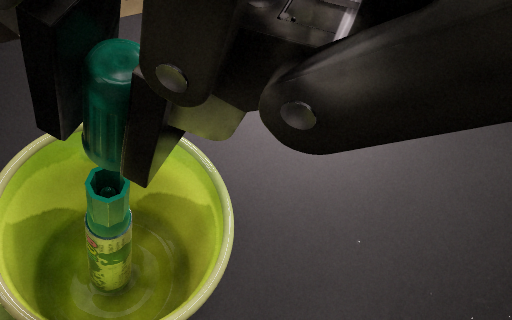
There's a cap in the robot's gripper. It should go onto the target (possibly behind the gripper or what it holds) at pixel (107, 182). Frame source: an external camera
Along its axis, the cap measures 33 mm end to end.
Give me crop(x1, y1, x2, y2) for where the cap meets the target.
crop(10, 20, 230, 240)
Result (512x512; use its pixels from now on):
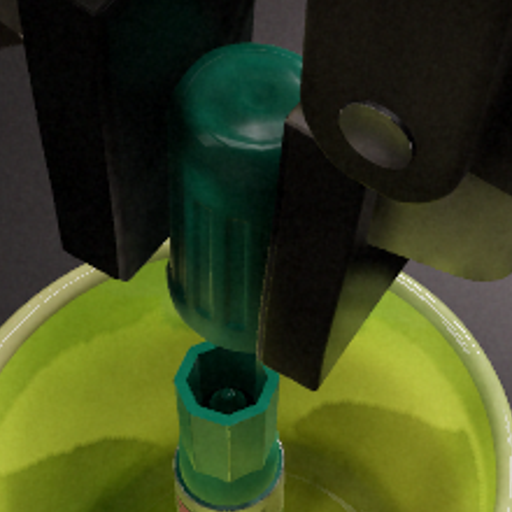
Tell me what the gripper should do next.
Move the cap 3 mm left. Then slide it straight on.
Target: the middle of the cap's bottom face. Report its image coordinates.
(252,283)
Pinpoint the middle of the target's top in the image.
(227,378)
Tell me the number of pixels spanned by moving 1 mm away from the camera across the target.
7.1
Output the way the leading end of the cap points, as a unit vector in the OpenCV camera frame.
[-0.27, 0.44, 0.86]
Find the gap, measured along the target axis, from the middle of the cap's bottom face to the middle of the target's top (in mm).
25 mm
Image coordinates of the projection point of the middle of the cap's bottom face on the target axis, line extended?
(224,284)
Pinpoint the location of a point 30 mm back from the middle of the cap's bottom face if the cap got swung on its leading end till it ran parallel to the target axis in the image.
(255,115)
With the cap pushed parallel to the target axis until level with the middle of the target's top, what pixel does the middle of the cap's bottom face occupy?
(251,377)
